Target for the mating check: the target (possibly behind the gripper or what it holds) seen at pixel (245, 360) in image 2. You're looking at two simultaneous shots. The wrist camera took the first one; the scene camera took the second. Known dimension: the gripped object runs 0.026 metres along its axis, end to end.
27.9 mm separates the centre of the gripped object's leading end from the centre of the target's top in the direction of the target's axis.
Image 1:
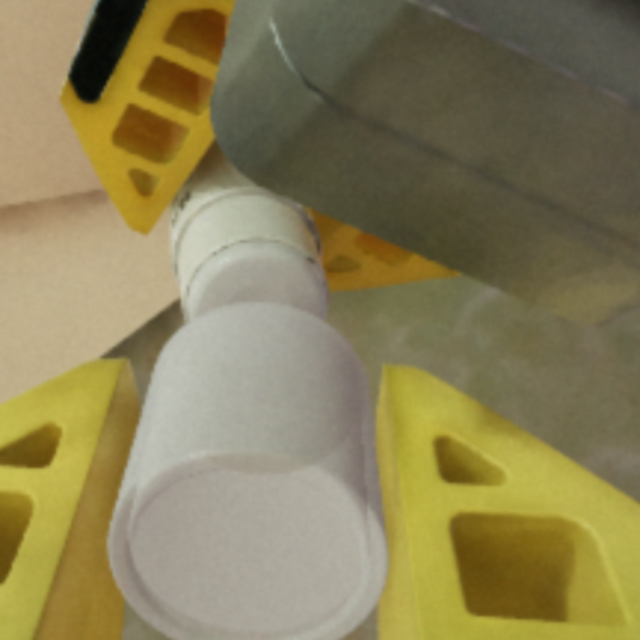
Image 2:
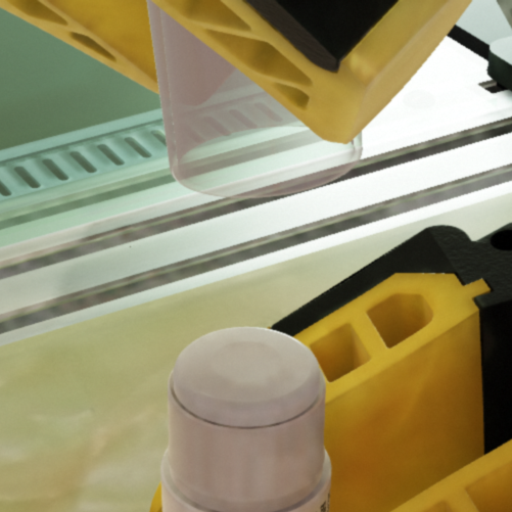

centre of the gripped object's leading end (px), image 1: (259, 394)
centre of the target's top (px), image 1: (257, 315)
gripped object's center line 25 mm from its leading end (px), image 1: (246, 553)
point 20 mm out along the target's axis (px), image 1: (270, 395)
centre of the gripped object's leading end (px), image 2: (266, 160)
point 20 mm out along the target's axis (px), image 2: (244, 235)
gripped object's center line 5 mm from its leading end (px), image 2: (262, 123)
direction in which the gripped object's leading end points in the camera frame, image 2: [0.11, 0.82, 0.56]
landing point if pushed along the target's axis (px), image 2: (266, 338)
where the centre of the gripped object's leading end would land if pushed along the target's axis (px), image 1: (242, 280)

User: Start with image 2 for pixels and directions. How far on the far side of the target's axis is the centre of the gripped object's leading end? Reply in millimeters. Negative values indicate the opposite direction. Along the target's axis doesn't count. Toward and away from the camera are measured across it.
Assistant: +5.6

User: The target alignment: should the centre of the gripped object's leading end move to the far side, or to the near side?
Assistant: near side

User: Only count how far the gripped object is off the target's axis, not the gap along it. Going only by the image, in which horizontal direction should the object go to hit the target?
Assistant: Leftward

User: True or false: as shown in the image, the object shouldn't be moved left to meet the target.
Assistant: False

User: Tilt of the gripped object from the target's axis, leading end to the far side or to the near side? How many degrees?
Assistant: near side, 6 deg
